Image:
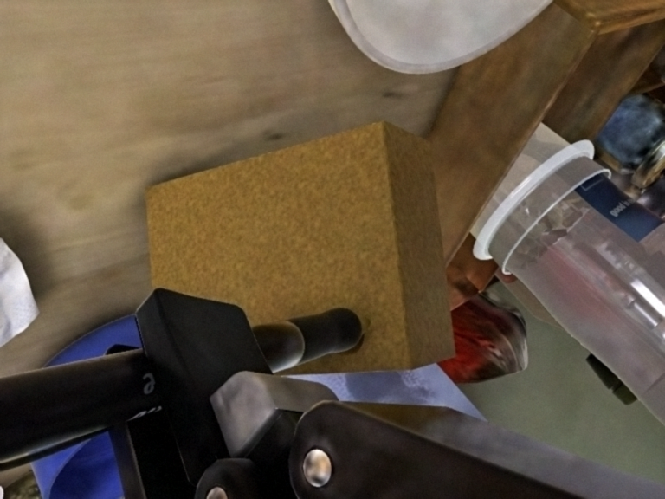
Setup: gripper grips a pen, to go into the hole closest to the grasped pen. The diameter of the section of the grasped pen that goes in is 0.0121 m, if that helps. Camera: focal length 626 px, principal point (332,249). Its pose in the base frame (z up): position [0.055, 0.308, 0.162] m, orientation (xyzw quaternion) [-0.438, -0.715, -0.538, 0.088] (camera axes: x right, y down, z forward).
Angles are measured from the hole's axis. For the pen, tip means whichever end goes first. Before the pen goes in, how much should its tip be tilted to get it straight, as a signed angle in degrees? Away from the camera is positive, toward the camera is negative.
-3°

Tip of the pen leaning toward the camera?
No

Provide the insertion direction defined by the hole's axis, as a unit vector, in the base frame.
[0.00, 1.00, 0.00]

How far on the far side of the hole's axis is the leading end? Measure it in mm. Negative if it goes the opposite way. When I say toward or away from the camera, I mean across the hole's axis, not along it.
-10

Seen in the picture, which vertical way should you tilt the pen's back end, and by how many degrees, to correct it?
Up, 3°

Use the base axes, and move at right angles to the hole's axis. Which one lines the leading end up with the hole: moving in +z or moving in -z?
-z

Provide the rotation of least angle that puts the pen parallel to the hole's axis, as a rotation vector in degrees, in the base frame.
[5, 0, 1]

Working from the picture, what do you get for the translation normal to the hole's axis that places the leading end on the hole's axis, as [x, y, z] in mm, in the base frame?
[9.2, 0.0, -3.5]

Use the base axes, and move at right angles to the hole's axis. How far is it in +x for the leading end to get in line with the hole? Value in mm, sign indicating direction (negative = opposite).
9
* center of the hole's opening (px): (344,333)
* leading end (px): (366,322)
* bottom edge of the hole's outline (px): (347,356)
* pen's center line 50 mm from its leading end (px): (275,346)
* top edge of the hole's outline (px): (341,311)
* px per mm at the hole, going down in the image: 3.2
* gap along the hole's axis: 2 mm
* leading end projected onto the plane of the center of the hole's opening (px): (369,321)
